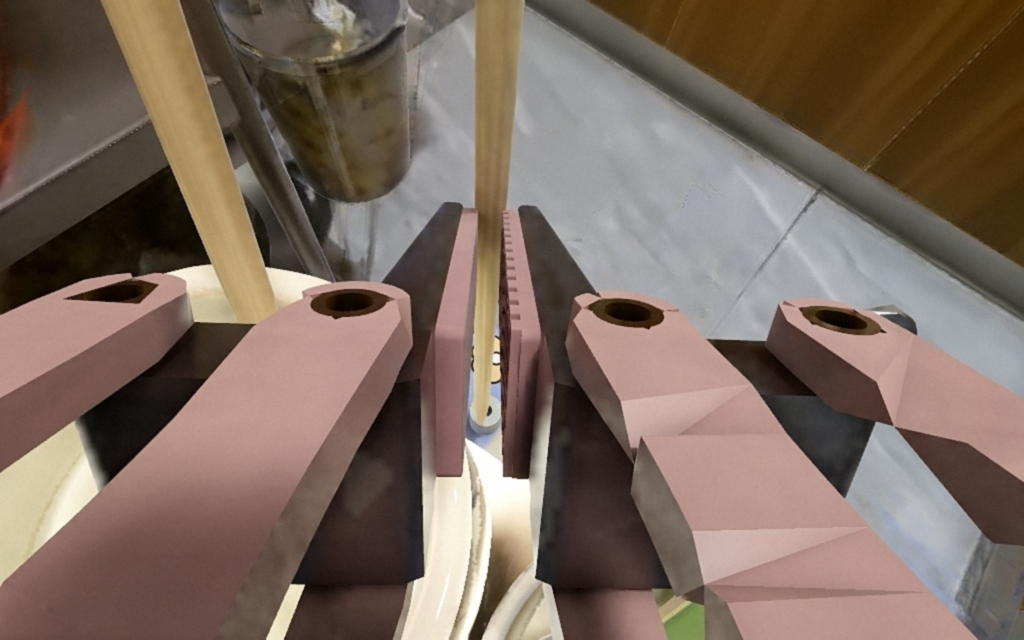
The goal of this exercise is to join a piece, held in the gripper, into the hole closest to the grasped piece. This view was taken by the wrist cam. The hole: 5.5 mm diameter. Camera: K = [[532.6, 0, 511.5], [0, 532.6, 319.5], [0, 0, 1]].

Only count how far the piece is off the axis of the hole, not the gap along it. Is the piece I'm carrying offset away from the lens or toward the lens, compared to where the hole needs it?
It's offset toward the lens.
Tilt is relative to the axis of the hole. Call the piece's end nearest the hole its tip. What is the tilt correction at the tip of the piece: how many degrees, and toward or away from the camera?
2° away from the camera
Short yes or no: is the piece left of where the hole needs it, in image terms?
Yes
